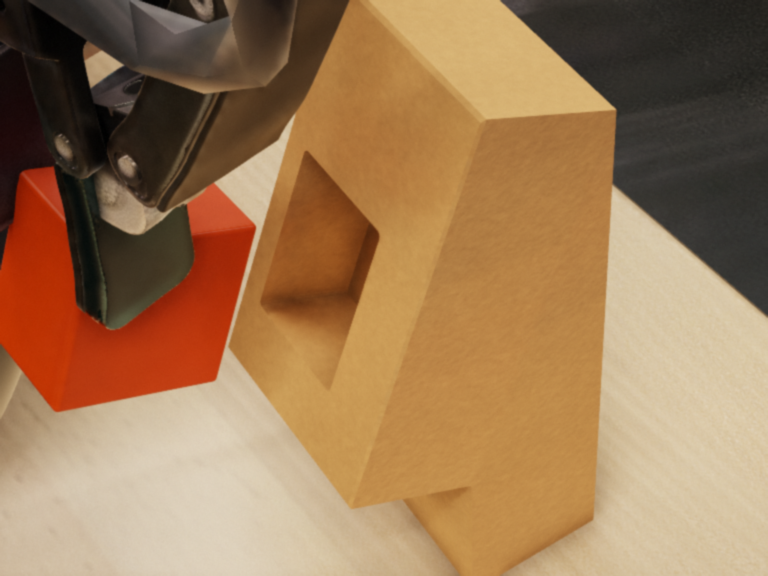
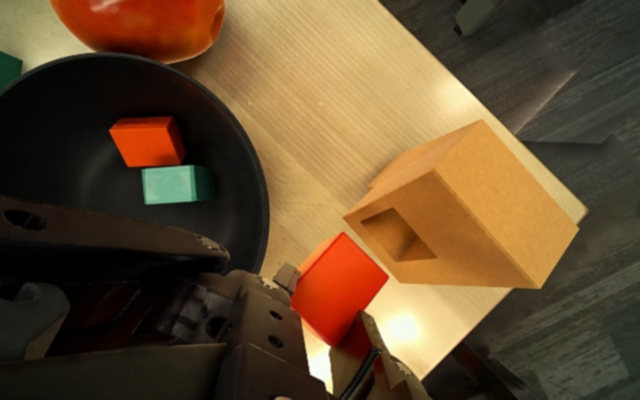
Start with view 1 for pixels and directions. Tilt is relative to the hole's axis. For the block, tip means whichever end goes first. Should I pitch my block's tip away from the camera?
No.
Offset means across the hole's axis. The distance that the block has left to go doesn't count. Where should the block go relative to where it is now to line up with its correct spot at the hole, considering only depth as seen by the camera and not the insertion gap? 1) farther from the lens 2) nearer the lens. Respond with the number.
2
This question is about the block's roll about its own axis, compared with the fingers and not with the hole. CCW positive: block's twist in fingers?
-3°
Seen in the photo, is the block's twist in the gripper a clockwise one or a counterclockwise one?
It's a clockwise twist.
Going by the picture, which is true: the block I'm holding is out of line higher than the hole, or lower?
higher
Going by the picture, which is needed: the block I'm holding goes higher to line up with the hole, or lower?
lower
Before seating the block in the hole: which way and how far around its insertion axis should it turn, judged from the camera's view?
clockwise 2°
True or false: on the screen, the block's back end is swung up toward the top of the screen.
False
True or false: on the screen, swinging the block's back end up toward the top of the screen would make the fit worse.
False
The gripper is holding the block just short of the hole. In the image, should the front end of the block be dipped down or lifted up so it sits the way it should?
down
